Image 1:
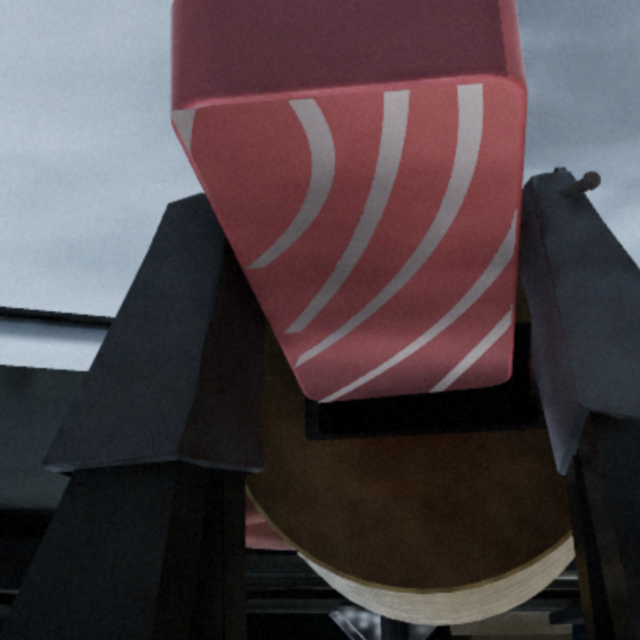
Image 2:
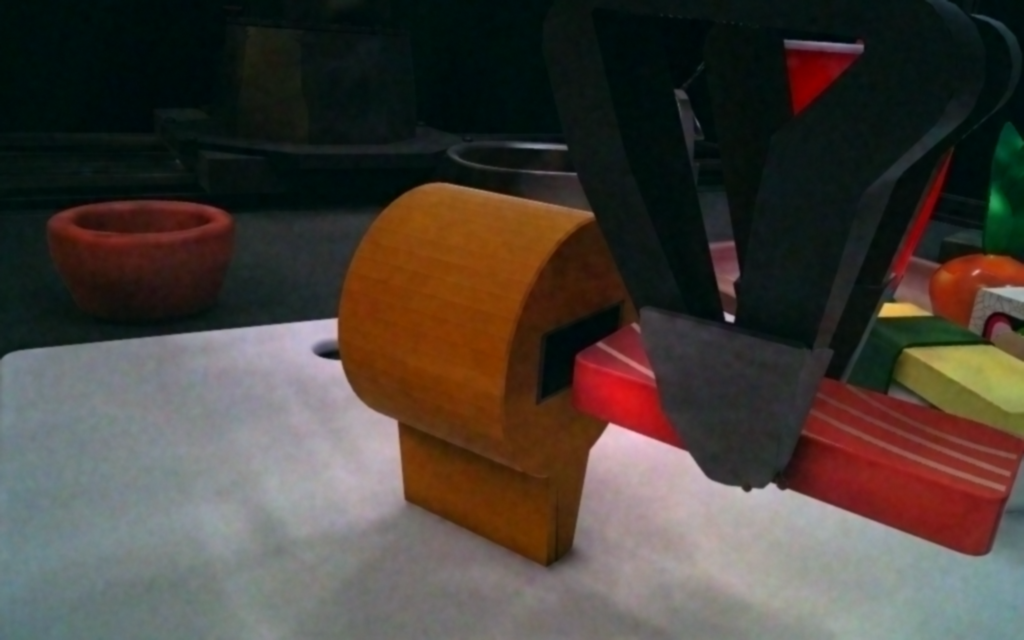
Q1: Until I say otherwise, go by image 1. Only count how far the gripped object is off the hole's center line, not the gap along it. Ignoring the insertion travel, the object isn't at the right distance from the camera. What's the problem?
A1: It's too far from the camera.
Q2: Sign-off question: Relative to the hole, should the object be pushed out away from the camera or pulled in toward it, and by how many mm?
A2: In toward the camera, 2.8 mm
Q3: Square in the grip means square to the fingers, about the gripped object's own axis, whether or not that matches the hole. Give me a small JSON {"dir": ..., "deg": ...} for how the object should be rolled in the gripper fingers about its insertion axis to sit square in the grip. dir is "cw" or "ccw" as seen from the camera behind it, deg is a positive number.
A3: {"dir": "cw", "deg": 1.9}
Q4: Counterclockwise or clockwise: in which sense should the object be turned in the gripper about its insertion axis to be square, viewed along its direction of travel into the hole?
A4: Clockwise
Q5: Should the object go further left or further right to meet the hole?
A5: right
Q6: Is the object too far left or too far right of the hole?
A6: left
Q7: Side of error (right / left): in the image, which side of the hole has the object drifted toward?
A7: Left
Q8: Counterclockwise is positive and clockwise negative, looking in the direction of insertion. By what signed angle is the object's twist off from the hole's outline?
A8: +2.6°
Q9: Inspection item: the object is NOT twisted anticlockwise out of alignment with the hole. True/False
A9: False
